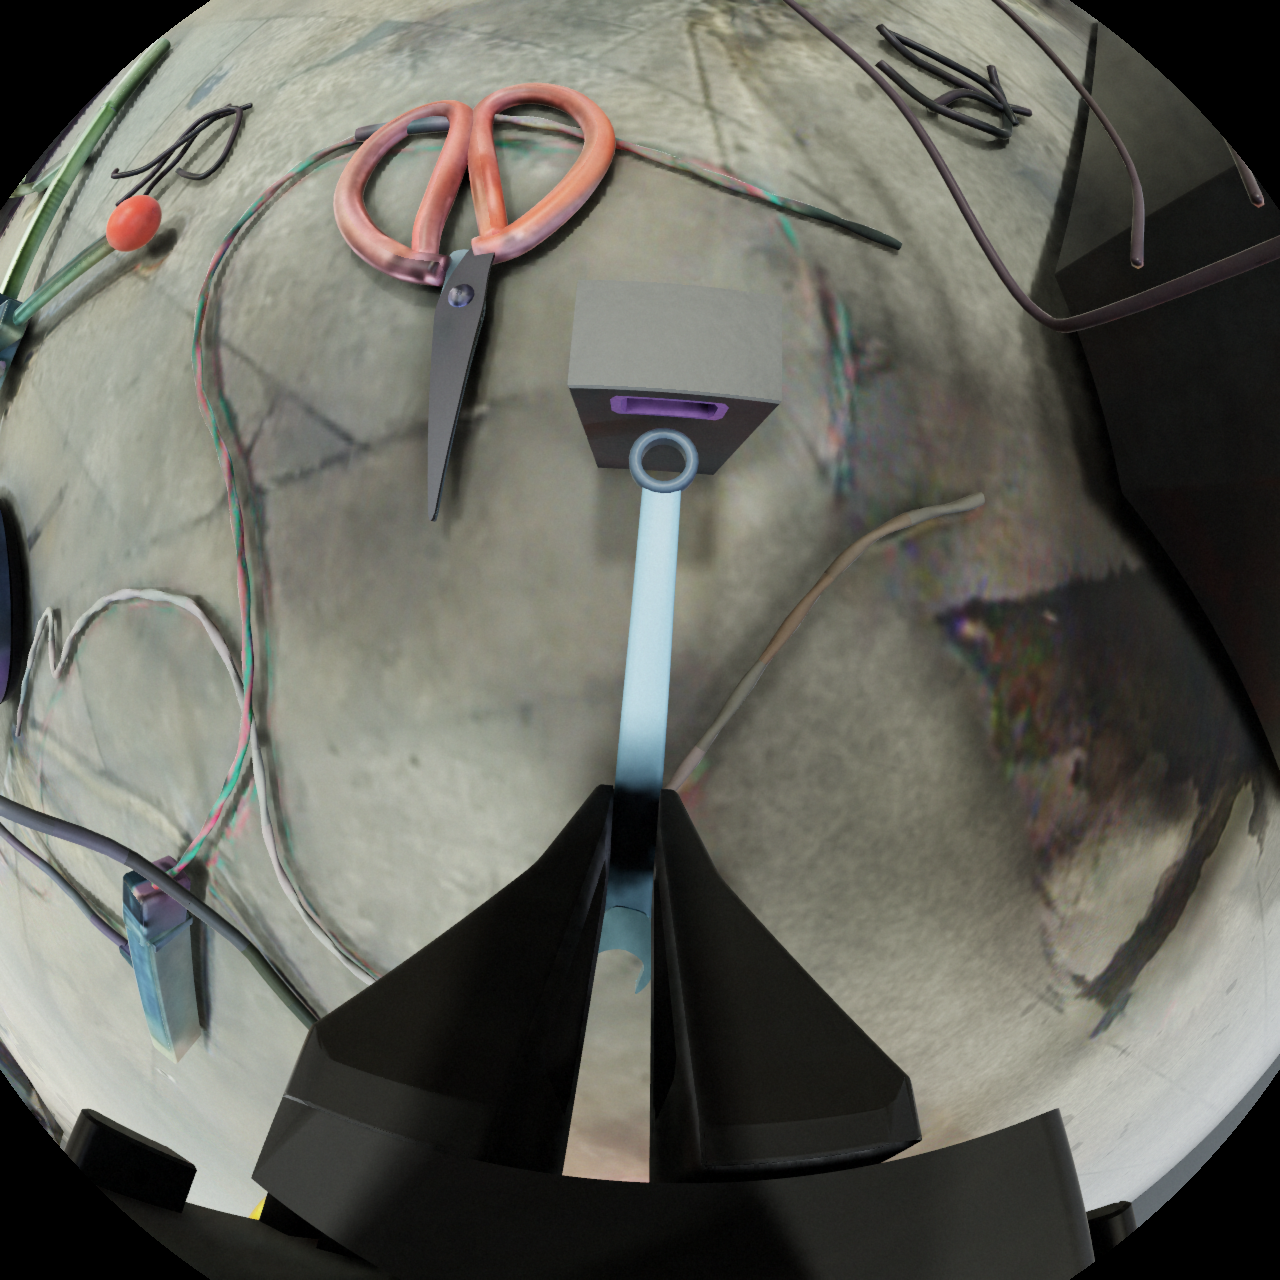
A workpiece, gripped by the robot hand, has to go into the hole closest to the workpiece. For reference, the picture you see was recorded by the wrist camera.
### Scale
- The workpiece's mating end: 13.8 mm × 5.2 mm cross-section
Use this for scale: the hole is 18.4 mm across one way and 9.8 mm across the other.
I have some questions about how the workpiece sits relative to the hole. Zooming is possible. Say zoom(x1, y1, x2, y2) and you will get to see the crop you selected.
zoom(530, 370, 890, 730)
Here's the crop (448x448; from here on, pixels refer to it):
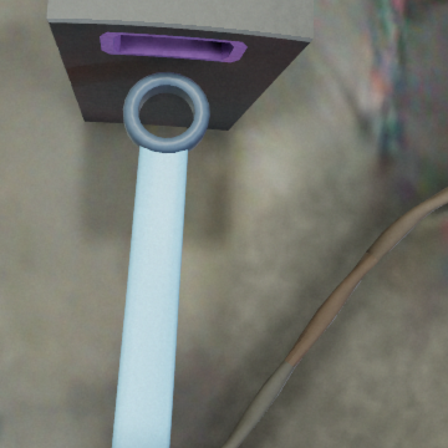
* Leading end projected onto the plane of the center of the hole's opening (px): (170, 56)

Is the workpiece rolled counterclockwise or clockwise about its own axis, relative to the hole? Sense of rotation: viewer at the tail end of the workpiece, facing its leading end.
Counterclockwise

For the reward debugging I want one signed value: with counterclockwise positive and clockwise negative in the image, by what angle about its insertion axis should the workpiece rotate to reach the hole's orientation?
-2.7°

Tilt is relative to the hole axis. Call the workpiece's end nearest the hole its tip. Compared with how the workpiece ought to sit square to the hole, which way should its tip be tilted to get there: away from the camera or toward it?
Toward it

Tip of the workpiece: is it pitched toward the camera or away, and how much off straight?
Away, 6.1°

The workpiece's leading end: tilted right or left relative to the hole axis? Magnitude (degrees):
Right, 1.1 degrees

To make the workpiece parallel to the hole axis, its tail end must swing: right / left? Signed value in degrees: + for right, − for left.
1.1

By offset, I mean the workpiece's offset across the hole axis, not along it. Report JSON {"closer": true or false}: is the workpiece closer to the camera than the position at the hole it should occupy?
{"closer": false}

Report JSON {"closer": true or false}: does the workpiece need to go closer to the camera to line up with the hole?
{"closer": true}
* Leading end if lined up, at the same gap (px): (171, 66)
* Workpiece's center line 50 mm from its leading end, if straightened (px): (151, 379)
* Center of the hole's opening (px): (172, 47)
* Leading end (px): (169, 75)
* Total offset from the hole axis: 5.5 mm
